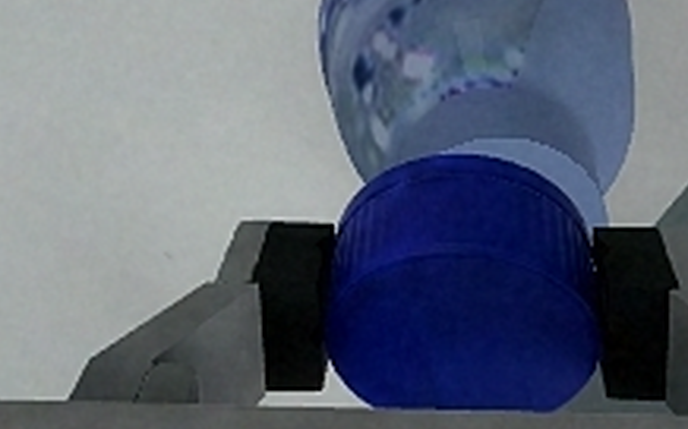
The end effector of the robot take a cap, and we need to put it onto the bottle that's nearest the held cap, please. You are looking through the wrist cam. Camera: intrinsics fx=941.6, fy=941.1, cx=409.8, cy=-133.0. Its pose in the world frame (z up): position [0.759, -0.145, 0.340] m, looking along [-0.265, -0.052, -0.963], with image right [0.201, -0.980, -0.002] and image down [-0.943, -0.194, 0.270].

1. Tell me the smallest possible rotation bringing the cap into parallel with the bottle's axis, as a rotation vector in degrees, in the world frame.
[0, 11, 0]
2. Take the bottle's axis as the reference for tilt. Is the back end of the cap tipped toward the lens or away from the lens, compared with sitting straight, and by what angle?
Away from the lens, 10°
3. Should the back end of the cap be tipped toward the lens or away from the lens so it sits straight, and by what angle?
Toward the lens, 10°
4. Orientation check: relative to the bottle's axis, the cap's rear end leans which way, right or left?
Left
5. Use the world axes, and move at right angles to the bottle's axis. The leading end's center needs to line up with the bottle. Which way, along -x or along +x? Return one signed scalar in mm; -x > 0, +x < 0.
-2.0
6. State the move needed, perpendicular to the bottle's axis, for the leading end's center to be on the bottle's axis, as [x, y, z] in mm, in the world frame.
[2.0, -6.7, 0.0]
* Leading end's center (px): (462, 249)
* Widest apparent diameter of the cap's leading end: 254 px
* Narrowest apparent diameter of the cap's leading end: 182 px
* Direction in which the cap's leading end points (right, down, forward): [0.04, -0.44, 0.90]
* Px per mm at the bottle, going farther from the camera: 5.3
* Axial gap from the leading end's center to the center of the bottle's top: 4.3 mm
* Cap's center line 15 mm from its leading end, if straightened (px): (467, 318)
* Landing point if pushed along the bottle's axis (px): (460, 232)
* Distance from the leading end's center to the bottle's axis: 7.0 mm
